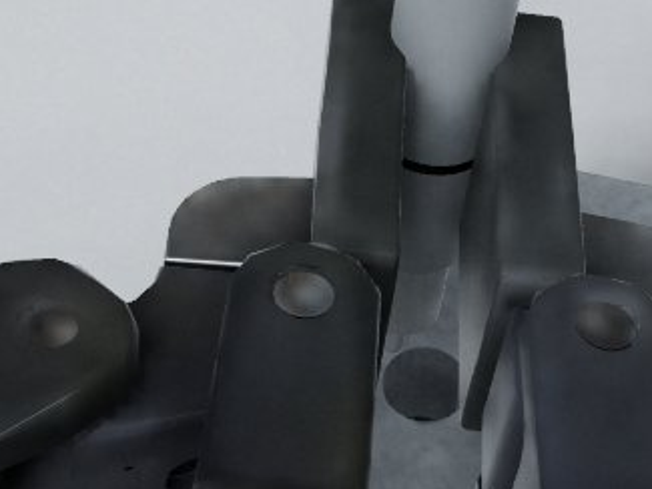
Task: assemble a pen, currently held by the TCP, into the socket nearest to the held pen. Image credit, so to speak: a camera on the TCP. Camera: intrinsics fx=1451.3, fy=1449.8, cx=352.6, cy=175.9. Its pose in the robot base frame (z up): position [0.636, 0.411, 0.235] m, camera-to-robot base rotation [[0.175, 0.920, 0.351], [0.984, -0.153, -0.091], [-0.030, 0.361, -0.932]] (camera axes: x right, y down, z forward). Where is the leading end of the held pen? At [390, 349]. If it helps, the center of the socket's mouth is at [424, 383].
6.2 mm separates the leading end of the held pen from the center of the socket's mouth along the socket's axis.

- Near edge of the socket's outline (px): [422, 422]
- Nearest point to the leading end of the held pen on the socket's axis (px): [427, 357]
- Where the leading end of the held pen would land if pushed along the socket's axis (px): [388, 376]
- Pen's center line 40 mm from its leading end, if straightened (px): [404, 129]
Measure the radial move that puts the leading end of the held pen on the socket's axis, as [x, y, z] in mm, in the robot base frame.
[1.3, 4.2, 0.7]
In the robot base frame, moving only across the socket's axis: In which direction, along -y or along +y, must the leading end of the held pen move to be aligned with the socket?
+y
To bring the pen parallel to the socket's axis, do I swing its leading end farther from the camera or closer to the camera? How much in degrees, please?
Farther, 10°
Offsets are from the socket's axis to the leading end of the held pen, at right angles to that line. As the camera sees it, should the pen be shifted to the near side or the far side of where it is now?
the near side
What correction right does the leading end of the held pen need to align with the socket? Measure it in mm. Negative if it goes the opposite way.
4.4
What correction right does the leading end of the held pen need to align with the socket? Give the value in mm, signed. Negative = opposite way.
4.4
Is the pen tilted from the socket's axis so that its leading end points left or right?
Left
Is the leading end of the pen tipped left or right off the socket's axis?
Left
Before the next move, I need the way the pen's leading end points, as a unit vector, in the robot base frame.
[0.90, -0.27, -0.35]
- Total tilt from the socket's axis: 11°
